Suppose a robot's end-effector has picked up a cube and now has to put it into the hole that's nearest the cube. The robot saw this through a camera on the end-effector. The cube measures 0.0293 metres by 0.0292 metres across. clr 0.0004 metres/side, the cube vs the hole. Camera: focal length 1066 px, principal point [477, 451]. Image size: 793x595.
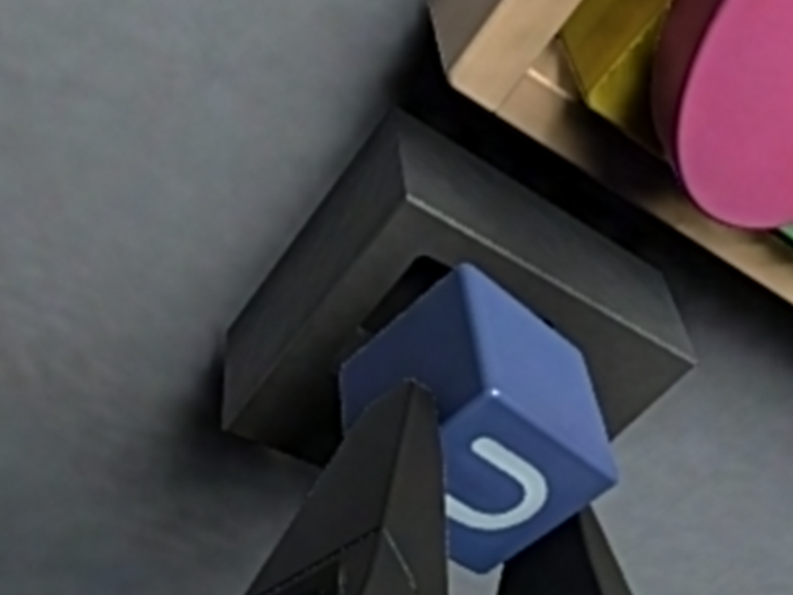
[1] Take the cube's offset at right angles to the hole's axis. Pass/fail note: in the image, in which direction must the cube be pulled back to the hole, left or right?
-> Left
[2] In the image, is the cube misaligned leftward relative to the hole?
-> No
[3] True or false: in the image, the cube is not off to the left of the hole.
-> True
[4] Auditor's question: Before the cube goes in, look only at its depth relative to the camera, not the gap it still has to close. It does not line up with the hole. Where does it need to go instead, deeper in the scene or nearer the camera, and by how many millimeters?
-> Deeper in the scene, 8.1 mm
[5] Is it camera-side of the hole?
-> Yes.
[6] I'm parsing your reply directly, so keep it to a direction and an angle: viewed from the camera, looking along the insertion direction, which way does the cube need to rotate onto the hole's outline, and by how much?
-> counterclockwise 9.1°
